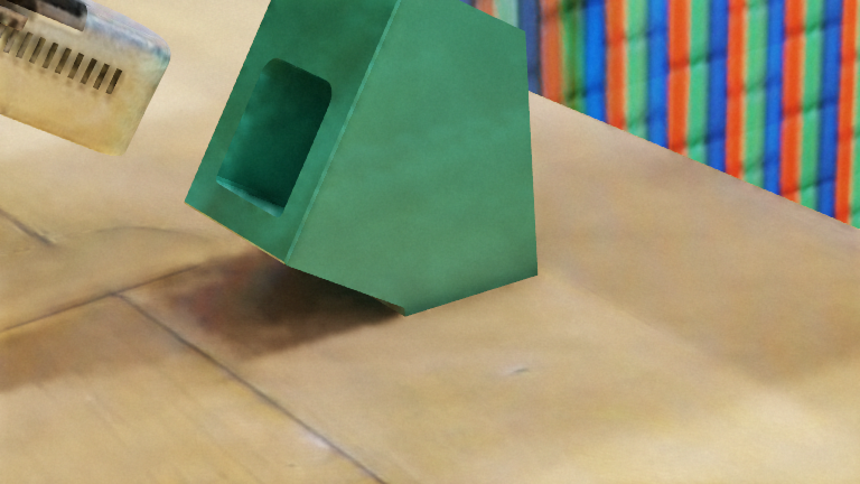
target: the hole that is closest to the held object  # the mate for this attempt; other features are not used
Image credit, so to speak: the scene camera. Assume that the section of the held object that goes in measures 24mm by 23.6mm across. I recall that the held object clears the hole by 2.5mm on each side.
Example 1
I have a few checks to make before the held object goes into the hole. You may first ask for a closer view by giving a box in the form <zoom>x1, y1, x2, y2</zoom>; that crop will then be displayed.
<zoom>0, 0, 460, 460</zoom>
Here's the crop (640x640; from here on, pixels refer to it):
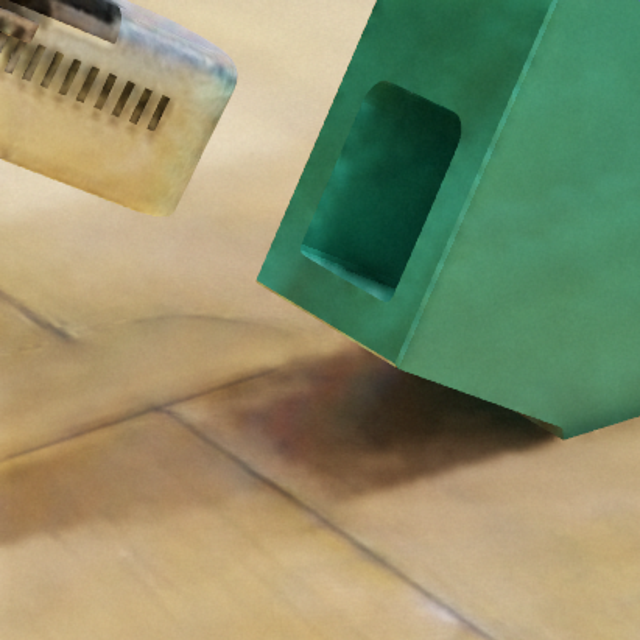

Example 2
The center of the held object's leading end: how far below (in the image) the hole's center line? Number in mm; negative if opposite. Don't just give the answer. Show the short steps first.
Leading end at [199, 134], hole at [381, 187]
Gap along the axis ≈ 31.8 mm
Pushed straight in, it lands at [377, 204]
Its miss has a component of 17.3 px down in the image
Scale that way ≈ 6.84 px/mm
Offset = 17.3 / 6.84 = 2.5 mm
Answer: +2.5

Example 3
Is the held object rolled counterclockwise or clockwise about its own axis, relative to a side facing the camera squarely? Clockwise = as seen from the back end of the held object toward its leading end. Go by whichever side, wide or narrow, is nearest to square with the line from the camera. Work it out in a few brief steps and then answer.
Across its leading end, its midline runs from [163, 207] to [235, 60]
Square to the camera, that would run from [169, 210] to [230, 57]
So it's rolled about 9° clockwise
Answer: clockwise

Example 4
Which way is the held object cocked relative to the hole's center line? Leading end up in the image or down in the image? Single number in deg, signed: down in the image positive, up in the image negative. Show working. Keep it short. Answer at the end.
Leading end at [199, 134]
30 mm back along its center line: [19, 61]
If it were straight, that would be at [17, 62]
The difference has a component of 1.3 px up in the image
At about 7.41 px/mm, that's 1.3 / 7.41 = 0.2 mm
Its back end leans asin(0.2 / 30) = 0° that way
Answer: 0

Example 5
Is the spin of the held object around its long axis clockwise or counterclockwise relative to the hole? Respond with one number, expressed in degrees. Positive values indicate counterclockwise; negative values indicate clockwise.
-5

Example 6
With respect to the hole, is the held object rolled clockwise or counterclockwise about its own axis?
clockwise

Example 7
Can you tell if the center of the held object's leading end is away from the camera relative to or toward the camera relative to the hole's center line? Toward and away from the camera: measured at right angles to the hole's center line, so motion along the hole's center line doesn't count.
toward
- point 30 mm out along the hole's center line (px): [214, 120]
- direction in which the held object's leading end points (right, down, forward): [0.74, 0.29, 0.61]
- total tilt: 1°
